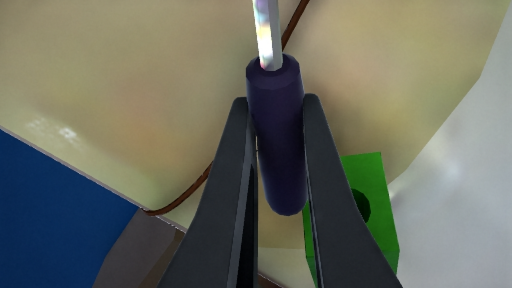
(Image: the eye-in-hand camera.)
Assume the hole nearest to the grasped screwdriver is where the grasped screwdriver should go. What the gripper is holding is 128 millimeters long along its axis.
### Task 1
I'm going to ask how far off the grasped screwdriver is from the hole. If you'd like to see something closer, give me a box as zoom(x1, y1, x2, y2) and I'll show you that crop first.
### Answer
zoom(140, 28, 400, 288)
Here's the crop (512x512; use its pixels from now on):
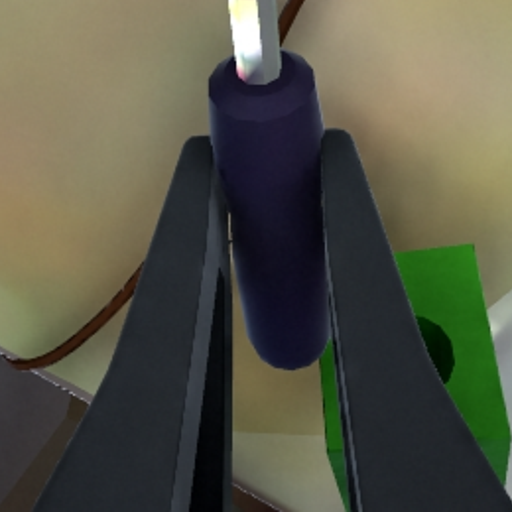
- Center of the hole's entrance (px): [407, 356]
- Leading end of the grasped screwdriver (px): [290, 341]
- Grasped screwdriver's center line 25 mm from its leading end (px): [279, 241]
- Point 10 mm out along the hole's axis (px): [404, 326]
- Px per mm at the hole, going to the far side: 6.0
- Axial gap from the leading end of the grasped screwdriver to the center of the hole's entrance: 4 mm
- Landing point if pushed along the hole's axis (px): [294, 351]
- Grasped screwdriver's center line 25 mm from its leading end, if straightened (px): [263, 257]
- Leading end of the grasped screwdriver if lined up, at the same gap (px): [406, 345]
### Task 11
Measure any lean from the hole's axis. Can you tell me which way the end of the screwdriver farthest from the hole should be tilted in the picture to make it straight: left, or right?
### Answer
Left
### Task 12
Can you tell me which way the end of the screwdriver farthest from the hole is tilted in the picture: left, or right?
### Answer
Right
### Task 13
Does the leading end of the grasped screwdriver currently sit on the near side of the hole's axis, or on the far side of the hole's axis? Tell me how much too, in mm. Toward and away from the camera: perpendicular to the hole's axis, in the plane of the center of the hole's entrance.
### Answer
5 mm to the far side
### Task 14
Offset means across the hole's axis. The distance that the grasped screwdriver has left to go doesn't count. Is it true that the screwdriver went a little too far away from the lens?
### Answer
Yes
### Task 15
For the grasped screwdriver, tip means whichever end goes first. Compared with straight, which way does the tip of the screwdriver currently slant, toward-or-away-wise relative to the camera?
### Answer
Toward the camera
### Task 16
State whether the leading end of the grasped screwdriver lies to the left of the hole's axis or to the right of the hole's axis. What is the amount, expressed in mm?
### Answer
17 mm left
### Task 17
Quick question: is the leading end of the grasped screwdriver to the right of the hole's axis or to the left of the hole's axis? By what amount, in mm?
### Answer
17 mm left
